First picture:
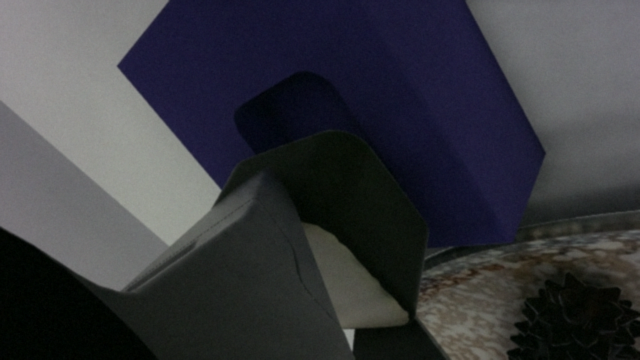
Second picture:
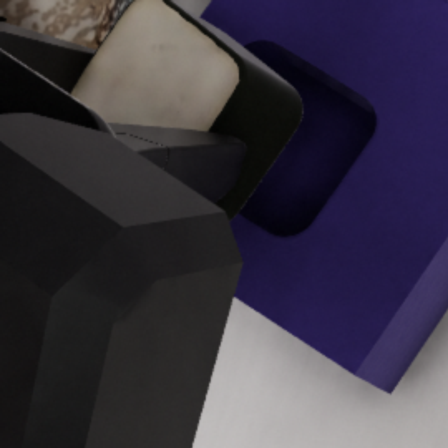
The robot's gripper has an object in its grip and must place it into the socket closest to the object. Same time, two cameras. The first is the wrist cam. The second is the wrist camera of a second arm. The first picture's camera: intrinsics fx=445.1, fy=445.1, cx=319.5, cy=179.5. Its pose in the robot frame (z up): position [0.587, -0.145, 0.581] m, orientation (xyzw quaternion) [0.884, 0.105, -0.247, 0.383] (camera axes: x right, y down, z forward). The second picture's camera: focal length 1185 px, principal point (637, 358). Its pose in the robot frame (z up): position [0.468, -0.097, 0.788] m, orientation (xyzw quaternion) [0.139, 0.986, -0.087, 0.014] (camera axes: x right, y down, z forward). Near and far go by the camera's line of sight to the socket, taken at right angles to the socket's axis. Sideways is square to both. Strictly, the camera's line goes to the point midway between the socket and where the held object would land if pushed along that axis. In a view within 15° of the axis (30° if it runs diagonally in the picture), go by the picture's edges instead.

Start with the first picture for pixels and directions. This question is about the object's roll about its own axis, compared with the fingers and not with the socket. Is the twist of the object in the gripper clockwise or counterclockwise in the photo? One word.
clockwise
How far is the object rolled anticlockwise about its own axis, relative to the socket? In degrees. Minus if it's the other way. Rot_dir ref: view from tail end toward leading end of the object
-6
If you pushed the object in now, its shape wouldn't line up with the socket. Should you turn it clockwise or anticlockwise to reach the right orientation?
Turn it anticlockwise.
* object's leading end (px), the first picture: (330, 200)
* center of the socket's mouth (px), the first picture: (313, 157)
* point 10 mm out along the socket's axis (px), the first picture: (292, 181)
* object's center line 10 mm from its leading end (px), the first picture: (319, 232)
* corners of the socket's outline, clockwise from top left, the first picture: (224, 114), (316, 59), (416, 207), (310, 224)
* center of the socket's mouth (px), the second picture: (273, 137)
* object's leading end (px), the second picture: (216, 128)
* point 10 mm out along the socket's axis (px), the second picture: (258, 122)
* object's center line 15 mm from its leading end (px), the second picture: (174, 108)
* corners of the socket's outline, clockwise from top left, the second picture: (253, 28), (389, 111), (294, 249), (157, 162)
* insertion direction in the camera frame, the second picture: [0.05, 0.17, 0.98]
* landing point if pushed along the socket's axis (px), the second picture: (230, 141)
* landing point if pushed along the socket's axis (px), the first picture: (348, 177)
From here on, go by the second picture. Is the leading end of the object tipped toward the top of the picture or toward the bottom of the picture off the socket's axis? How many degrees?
up, 2 degrees
